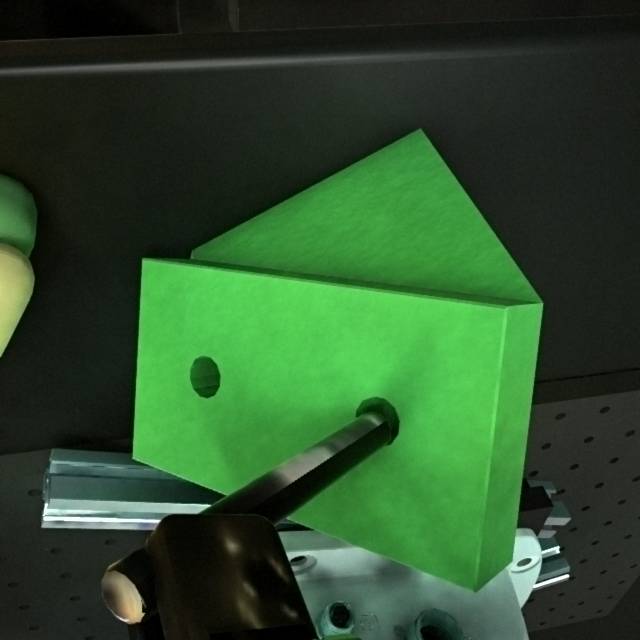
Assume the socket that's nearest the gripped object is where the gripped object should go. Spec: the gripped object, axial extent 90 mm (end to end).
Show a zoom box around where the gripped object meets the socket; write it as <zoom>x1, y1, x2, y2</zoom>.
<zoom>290, 360, 440, 510</zoom>
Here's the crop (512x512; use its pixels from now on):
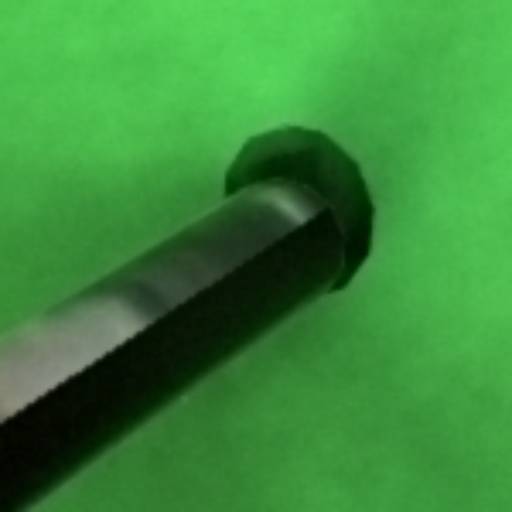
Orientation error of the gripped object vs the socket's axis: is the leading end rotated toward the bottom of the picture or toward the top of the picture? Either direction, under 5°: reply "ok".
up
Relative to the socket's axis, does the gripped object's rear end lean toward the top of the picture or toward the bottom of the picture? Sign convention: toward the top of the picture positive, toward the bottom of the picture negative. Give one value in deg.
-8
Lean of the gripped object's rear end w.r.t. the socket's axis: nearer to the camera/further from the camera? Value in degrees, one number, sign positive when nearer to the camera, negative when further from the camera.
4
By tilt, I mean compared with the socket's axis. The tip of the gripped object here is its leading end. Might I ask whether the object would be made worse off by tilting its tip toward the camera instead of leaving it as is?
No
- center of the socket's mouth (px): (296, 211)
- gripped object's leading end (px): (296, 233)
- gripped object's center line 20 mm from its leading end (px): (168, 318)
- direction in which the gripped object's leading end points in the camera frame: [0.50, -0.16, 0.85]
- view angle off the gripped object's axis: 31°
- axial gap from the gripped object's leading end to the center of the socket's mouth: 1.2 mm
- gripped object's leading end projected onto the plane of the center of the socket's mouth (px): (304, 230)
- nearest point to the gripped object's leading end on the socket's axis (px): (288, 214)
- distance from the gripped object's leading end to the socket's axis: 1.6 mm
